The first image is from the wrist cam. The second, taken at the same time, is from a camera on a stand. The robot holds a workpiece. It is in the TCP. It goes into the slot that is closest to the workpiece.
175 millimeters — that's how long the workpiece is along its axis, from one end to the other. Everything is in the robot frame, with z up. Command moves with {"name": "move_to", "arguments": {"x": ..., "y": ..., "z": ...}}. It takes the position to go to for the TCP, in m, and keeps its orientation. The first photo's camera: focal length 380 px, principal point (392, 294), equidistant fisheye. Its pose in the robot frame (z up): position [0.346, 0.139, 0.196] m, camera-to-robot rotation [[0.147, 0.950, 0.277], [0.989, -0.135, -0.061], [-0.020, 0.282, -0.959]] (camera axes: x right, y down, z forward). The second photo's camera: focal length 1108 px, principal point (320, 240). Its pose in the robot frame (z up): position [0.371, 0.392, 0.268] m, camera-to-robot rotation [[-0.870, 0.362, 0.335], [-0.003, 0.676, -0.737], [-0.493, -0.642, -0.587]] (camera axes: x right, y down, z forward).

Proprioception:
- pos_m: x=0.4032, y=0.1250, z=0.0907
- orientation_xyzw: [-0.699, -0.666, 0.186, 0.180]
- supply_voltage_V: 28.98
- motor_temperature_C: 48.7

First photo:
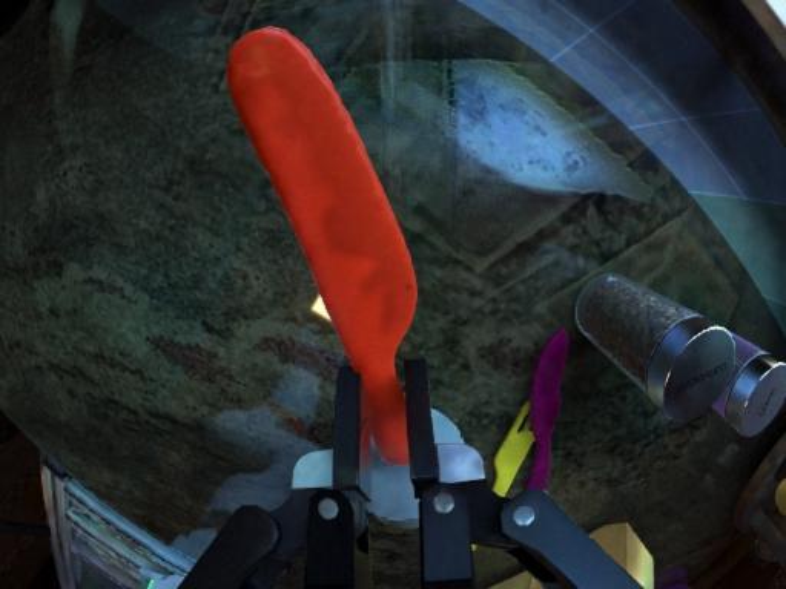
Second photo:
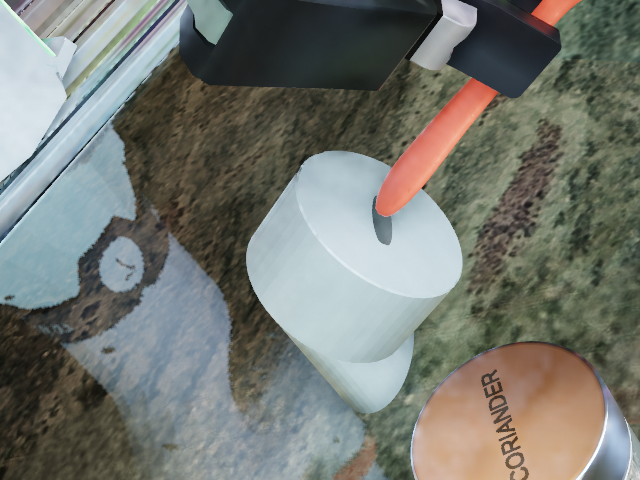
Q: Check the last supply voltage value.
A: 28.98 V

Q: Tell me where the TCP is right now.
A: x=0.4032, y=0.1250, z=0.0907
